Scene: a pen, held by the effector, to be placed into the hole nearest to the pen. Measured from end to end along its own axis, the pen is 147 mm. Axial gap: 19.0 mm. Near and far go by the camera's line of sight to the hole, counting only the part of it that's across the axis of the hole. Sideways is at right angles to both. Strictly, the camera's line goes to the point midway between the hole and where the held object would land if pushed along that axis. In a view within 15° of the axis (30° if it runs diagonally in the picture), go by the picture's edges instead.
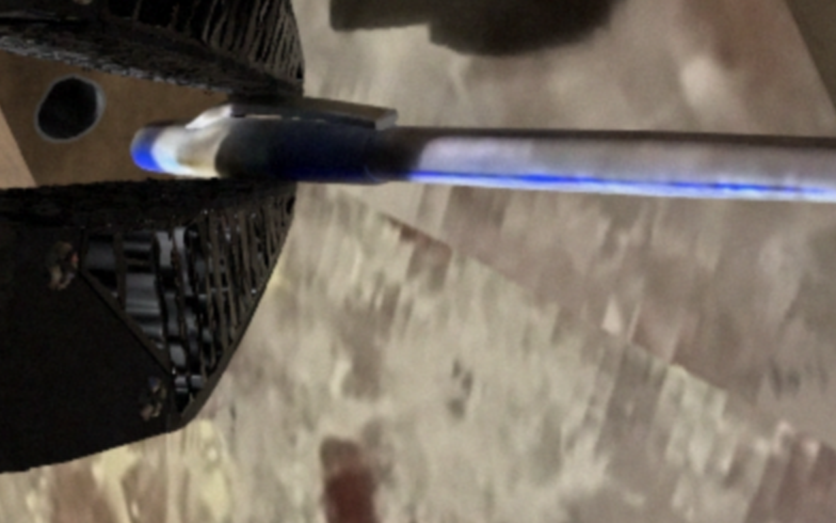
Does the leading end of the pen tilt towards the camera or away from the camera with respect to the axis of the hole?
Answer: Away

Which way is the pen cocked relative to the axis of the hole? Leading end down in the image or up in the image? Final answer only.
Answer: Down

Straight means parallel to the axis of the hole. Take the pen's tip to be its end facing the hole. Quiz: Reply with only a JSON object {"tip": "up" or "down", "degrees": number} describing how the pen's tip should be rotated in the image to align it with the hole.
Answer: {"tip": "up", "degrees": 13}

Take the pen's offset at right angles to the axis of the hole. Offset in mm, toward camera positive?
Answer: -2.8 mm
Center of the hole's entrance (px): (70, 110)
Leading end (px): (150, 144)
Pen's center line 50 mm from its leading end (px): (343, 153)
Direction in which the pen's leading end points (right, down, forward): [-0.79, -0.01, 0.61]
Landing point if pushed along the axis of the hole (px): (85, 112)
